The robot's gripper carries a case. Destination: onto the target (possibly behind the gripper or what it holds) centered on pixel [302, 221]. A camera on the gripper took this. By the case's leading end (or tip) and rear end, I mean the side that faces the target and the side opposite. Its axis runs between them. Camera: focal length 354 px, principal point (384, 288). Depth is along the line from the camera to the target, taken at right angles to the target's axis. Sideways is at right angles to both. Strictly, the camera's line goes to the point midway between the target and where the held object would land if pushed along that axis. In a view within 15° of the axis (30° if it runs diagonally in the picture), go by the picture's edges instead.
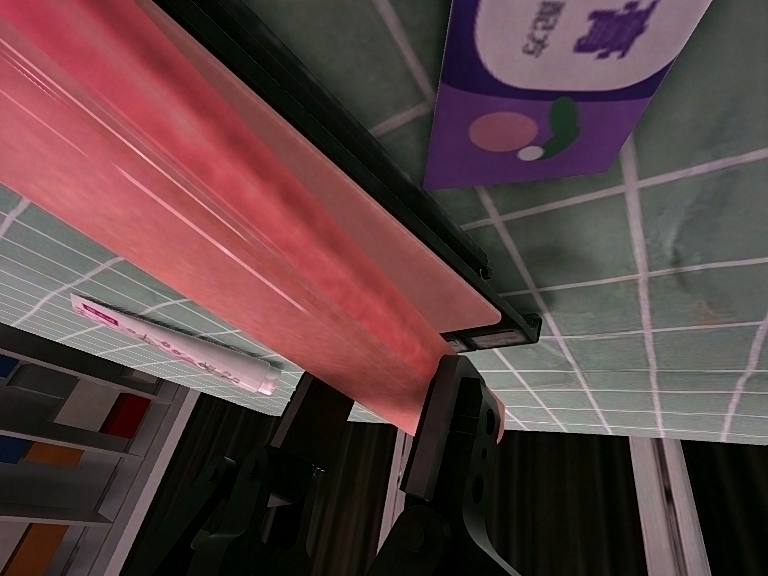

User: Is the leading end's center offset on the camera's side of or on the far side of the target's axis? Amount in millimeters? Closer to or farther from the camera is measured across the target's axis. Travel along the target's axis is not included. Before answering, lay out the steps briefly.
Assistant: Leading end at (313, 277), target at (302, 221)
Gap along the axis ≈ 23.8 mm
Pushed straight on, it lands at (336, 211)
Its miss has a component of 22.0 px towards the camera
Scale that way ≈ 1.97 px/mm
Offset = 22.0 / 1.97 = 11.2 mm
So: 11.2 mm to the camera's side

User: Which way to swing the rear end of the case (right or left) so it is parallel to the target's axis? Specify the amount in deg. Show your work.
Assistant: Leading end at (313, 277)
10 mm back along its center line: (298, 309)
If it were straight, that would be at (302, 310)
The difference has a component of 4.2 px left
At about 4.03 px/mm, that's 4.2 / 4.03 = 1.0 mm
Its rear end leans asin(1.0 / 10) = 6° that way, so its leading end points right
So: 6° right

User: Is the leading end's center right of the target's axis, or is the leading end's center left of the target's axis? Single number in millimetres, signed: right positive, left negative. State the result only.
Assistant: 8.5

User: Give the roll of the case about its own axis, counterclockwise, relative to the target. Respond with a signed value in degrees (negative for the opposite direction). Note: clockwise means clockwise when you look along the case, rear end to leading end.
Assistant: -10
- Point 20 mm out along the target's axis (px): (282, 273)
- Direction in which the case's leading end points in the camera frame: [0.29, -0.82, 0.49]
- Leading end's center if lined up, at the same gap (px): (277, 284)
